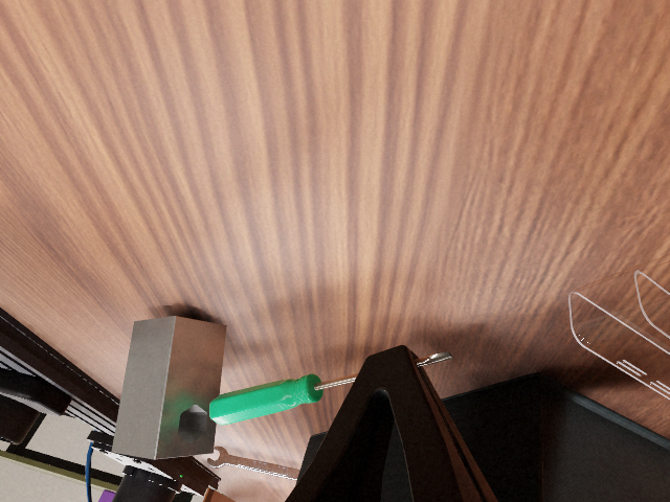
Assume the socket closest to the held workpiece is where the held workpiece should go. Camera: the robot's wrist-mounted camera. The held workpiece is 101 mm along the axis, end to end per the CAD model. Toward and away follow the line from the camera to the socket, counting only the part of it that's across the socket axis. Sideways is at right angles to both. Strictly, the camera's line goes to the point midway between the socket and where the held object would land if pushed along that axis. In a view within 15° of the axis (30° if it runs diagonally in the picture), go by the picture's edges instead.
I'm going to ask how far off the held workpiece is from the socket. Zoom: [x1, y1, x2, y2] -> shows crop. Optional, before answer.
[150, 320, 300, 470]
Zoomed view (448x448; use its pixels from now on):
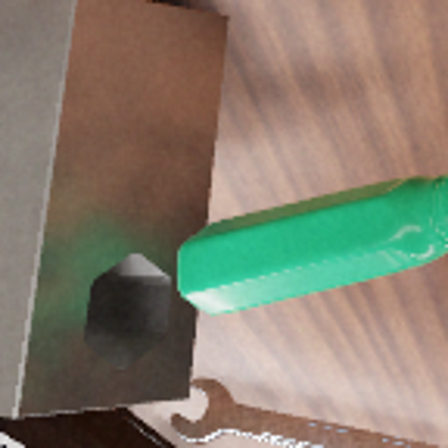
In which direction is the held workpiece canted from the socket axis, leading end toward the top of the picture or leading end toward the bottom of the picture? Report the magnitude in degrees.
down, 10°
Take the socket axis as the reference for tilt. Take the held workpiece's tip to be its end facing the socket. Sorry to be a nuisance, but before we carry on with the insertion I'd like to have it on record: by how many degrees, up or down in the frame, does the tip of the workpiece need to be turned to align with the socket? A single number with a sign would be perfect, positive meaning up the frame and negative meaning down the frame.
+10°
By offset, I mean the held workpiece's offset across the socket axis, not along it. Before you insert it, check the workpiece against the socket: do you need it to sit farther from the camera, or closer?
Closer
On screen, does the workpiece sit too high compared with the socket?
Yes
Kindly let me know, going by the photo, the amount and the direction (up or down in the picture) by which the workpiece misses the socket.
Up, 5 mm
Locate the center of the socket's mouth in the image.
(129, 310)
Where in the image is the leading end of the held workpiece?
(200, 271)
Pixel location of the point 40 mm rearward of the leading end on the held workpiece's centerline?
(420, 219)
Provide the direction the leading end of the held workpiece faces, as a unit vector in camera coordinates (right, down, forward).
[-0.79, 0.34, 0.51]
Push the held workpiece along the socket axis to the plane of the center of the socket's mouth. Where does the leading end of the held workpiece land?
(173, 270)
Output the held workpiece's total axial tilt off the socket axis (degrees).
11°
